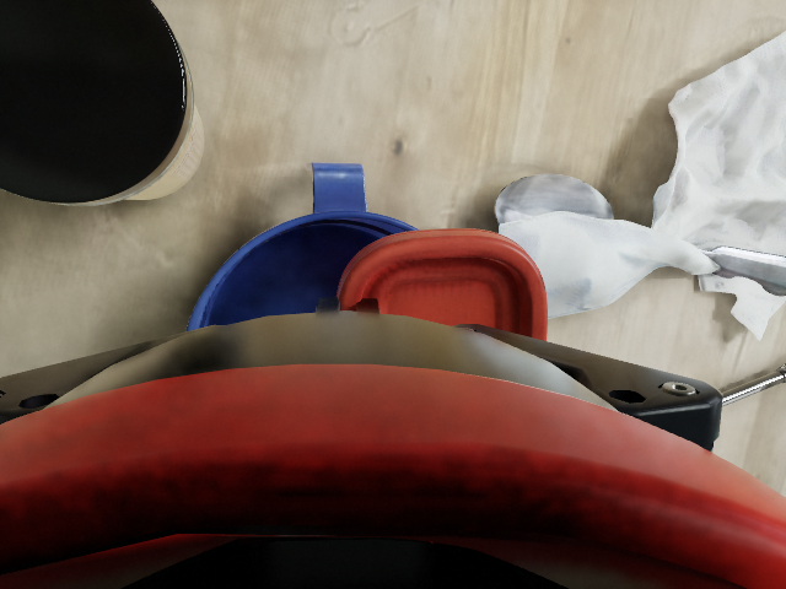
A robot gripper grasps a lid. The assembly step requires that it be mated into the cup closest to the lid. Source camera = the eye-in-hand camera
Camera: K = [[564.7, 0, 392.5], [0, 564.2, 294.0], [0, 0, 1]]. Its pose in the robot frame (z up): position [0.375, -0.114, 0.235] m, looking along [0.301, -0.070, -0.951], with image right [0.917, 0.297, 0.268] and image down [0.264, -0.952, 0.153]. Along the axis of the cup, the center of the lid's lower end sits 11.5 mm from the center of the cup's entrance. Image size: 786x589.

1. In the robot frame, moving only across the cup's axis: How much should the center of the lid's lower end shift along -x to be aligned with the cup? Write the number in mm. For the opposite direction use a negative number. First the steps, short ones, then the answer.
Move right ≈ -27.5 mm, along [0.95, 0.31, 0.00]
Move down in the image ≈ 12.9 mm, along [0.31, -0.95, 0.00]
x: -27.5 × 0.95 + 12.9 × 0.31 = -22.1 mm
Answer: 22.1
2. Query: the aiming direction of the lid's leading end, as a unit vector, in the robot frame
[0.14, 0.20, -0.97]
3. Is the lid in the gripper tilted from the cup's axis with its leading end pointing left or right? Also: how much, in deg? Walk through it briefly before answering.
Leading end at (435, 334)
10 mm back along its center line: (439, 346)
If it were straight, that would be at (445, 341)
The difference has a component of 5.8 px left
At about 3.0 px/mm, that's 5.8 / 3.0 = 1.9 mm
Its rear end leans asin(1.9 / 10) = 11° that way, so its leading end points right
Answer: 11° right
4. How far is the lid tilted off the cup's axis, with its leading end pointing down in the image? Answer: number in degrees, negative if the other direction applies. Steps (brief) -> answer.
Leading end at (435, 334)
10 mm back along its center line: (439, 346)
If it were straight, that would be at (445, 341)
The difference has a component of 4.5 px down in the image
At about 3.1 px/mm, that's 4.5 / 3.1 = 1.5 mm
Its rear end leans asin(1.5 / 10) = 9° that way, so its leading end points up in the image
Answer: -9
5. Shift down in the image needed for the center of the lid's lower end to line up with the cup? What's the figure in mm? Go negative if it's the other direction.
12.9
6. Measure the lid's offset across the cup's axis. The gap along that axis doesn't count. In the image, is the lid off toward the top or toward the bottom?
Top
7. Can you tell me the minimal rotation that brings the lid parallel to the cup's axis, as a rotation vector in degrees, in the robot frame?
[-11, 8, 0]
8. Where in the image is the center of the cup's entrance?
(347, 369)
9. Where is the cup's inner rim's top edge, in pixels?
(345, 216)
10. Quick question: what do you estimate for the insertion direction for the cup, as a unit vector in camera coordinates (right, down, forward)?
[-0.27, -0.15, 0.95]
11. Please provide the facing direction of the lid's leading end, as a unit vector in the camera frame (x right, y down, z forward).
[-0.07, -0.30, 0.95]
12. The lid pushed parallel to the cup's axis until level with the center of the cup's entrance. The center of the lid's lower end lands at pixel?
(423, 327)
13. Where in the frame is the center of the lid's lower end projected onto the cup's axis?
(353, 379)
